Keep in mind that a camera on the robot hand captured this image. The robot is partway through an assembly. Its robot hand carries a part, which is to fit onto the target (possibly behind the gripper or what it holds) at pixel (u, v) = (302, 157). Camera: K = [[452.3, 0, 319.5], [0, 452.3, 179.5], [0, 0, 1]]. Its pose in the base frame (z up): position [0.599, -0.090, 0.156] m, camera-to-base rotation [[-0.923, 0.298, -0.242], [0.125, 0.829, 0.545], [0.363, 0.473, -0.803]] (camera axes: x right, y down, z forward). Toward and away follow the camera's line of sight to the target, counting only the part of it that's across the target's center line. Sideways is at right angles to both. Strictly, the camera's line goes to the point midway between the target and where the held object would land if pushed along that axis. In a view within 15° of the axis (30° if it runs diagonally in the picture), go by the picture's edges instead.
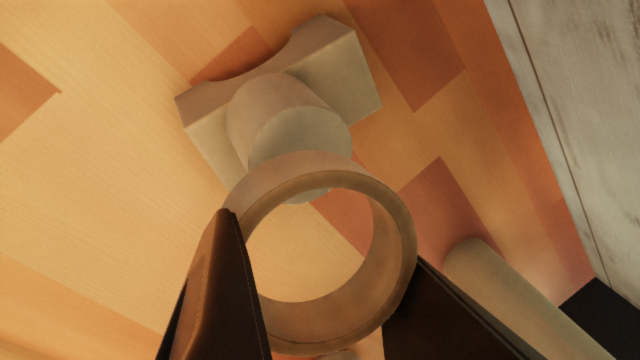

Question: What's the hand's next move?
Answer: Tilt the part's tail end 12.2° farther from the camera, pivoting on its leading end. Shift the part 10 mm right and 3 mm closer to the camera. Then slide it straight on.
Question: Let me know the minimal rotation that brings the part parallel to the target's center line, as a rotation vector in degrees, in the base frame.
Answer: [-12, -3, 0]
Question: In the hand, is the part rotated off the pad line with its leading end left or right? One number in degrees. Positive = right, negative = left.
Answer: 0.0
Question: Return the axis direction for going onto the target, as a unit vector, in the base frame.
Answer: [0.00, 0.00, -1.00]
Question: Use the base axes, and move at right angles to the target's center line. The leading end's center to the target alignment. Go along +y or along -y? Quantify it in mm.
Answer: 6 mm -y
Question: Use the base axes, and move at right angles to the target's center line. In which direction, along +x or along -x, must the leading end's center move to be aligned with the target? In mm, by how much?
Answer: 8 mm -x
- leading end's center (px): (304, 236)
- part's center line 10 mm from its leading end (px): (317, 257)
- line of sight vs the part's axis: 29.2°
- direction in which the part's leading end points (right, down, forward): [-0.29, -0.30, 0.91]
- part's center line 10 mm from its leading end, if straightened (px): (321, 264)
